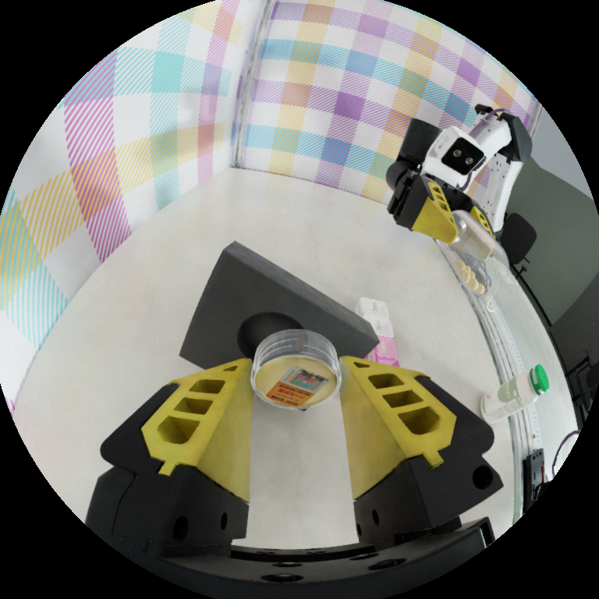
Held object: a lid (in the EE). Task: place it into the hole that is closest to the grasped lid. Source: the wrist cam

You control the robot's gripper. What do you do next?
Move the lid 12.9 mm left and 4.5 mm farther from the camera. Then push it straight in.
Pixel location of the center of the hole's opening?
[271, 342]
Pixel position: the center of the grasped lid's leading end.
[295, 361]
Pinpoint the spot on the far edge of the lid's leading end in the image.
[292, 386]
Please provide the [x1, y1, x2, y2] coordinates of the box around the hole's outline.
[237, 311, 307, 368]
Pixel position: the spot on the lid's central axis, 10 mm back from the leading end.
[296, 377]
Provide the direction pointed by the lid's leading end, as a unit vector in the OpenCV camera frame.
[-0.02, -0.47, 0.88]
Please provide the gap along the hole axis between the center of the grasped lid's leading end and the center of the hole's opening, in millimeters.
18.7
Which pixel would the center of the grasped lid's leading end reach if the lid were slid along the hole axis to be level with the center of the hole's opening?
[295, 338]
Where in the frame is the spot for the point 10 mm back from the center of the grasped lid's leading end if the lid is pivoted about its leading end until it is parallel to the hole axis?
[296, 376]
